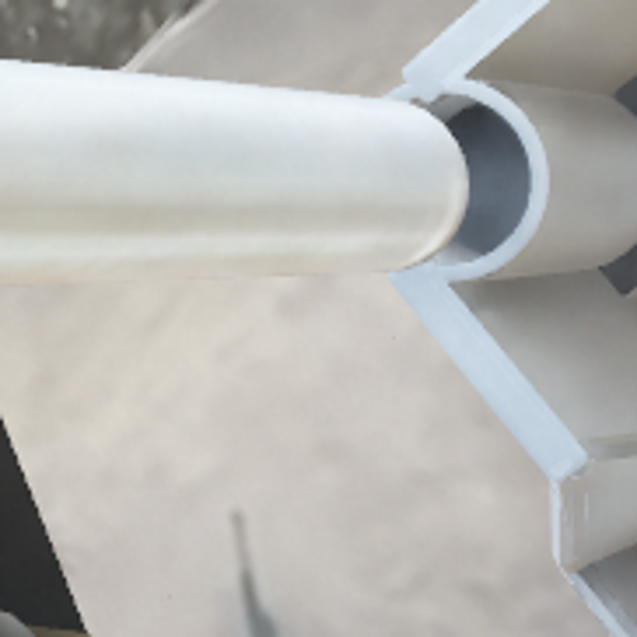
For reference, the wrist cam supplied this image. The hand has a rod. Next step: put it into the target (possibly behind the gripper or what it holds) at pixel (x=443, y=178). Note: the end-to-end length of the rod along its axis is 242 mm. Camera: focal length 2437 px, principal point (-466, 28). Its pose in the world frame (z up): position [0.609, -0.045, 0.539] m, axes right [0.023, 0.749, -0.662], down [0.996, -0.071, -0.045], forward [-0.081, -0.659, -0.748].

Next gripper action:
Move the rod 0.5 mm toward the top of the picture and 2.0 mm to the far side. Then slide it straight in.
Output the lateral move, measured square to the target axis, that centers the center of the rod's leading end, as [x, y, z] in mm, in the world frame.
[-0.6, -2.0, 0.0]
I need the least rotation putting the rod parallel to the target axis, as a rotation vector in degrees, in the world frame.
[1, 1, 0]
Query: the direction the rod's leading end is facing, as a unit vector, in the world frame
[0.02, -0.01, -1.00]
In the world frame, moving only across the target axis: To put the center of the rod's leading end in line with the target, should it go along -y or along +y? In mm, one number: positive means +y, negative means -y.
-2.0
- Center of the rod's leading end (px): (383, 185)
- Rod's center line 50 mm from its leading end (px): (90, 175)
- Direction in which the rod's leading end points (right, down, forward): [0.65, 0.06, 0.75]
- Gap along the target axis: 18.2 mm
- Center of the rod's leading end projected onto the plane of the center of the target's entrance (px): (466, 184)
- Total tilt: 1 degree
